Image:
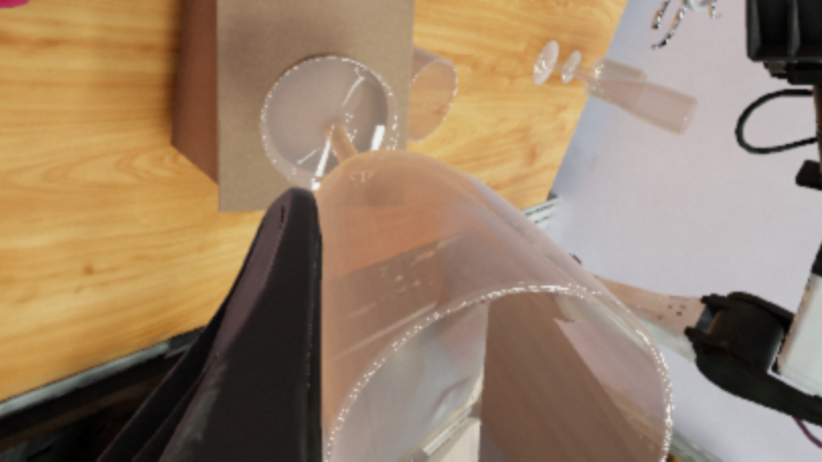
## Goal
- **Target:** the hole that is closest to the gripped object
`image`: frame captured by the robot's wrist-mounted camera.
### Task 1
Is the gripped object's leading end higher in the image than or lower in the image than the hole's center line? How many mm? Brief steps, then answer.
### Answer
Leading end at (331, 124), hole at (327, 114)
Gap along the axis ≈ 40.3 mm
Pushed straight in, it lands at (323, 108)
Its miss has a component of 6.5 px up in the image
Scale that way ≈ 1.7 px/mm
Offset = 6.5 / 1.7 = 3.8 mm
So: 3.8 mm higher
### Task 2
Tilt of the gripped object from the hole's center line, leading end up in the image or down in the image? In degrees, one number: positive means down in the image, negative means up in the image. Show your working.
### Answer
Leading end at (331, 124)
50 mm back along its center line: (345, 151)
If it were straight, that would be at (344, 152)
The difference has a component of 1.5 px up in the image
At about 2.31 px/mm, that's 1.5 / 2.31 = 0.6 mm
Its tail end leans asin(0.6 / 50) = 1° that way, so its leading end points down in the image
So: 1
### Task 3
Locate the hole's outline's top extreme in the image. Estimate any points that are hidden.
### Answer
(326, 53)
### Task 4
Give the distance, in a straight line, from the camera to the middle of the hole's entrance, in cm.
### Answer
32.1 cm
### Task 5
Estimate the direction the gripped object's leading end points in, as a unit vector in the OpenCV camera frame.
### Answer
[-0.22, -0.17, 0.96]
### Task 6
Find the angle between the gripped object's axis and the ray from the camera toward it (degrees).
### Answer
14
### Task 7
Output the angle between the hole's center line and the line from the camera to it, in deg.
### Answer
14
